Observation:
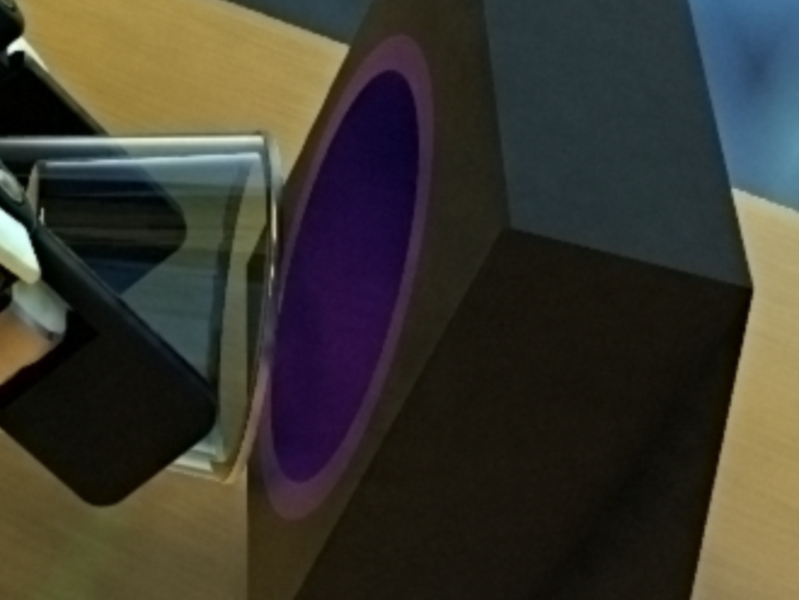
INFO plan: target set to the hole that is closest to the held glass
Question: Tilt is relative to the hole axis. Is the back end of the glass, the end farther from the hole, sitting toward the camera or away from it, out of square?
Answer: Away from it
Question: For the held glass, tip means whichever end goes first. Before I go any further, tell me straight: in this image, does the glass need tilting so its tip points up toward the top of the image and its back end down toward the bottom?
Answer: No
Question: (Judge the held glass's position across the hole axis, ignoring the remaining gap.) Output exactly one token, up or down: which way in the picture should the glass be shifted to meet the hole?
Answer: up
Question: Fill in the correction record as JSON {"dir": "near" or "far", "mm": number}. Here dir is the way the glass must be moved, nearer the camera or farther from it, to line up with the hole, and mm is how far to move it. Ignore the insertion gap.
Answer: {"dir": "near", "mm": 25}
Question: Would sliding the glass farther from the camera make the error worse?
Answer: Yes
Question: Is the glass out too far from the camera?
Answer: Yes
